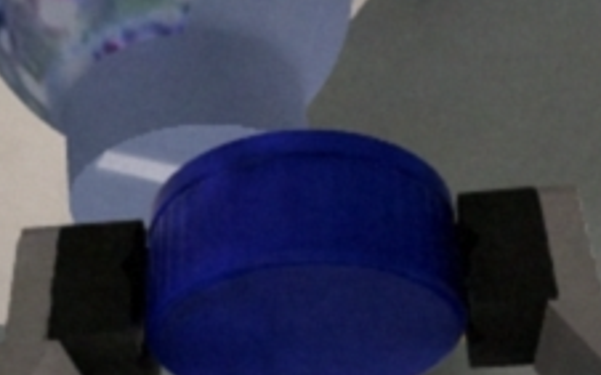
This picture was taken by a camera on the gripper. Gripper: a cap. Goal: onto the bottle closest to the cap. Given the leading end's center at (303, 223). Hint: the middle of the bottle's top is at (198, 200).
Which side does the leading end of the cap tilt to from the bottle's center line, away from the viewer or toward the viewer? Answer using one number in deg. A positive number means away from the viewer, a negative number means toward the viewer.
1
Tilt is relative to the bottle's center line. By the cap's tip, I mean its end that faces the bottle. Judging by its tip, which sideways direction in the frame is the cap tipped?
Right
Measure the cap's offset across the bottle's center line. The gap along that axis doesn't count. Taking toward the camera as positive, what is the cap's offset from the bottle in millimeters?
3 mm
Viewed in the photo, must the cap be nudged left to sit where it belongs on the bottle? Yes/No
Yes
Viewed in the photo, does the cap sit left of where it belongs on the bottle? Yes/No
No
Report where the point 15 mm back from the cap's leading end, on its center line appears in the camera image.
(308, 322)
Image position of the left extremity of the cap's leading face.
(151, 234)
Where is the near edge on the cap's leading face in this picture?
(293, 127)
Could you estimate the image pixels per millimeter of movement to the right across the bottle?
7.2
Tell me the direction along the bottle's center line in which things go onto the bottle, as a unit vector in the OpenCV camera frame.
[-0.20, -0.82, 0.54]
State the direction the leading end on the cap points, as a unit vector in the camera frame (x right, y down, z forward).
[-0.07, -0.82, 0.57]
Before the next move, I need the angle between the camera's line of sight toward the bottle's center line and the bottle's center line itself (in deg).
55 degrees
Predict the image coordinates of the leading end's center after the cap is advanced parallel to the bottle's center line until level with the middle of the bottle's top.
(291, 170)
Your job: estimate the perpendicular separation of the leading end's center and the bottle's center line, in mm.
14 mm
